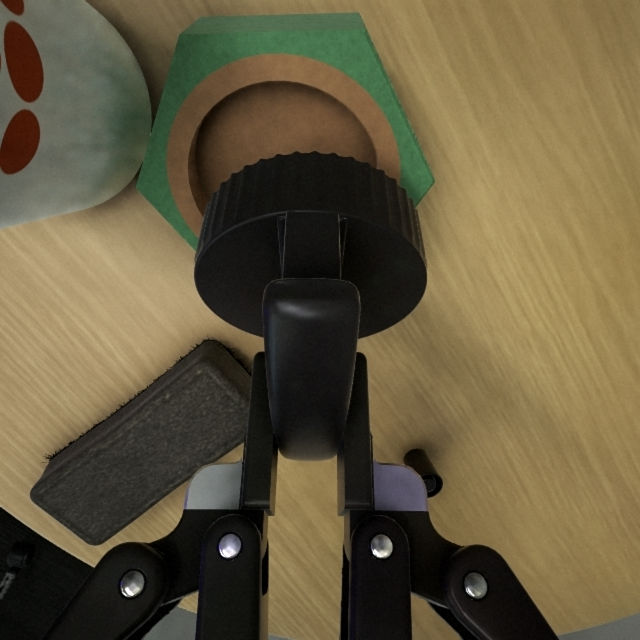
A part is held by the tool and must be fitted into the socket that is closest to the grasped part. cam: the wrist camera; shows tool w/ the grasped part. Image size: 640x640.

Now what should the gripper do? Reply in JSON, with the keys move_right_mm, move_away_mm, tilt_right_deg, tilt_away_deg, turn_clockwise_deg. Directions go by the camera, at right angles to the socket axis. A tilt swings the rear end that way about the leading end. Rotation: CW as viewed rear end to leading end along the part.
{"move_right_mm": -11.0, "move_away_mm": -2.0, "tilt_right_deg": -2, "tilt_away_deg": -18, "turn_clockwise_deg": 0}
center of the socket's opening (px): [284, 185]
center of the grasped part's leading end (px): [312, 238]
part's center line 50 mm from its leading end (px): [309, 383]
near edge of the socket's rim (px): [290, 81]
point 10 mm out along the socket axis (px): [282, 197]
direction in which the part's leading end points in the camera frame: [0.00, -0.86, 0.50]
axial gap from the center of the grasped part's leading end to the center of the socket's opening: 31.6 mm
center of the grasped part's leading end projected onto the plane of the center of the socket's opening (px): [313, 193]
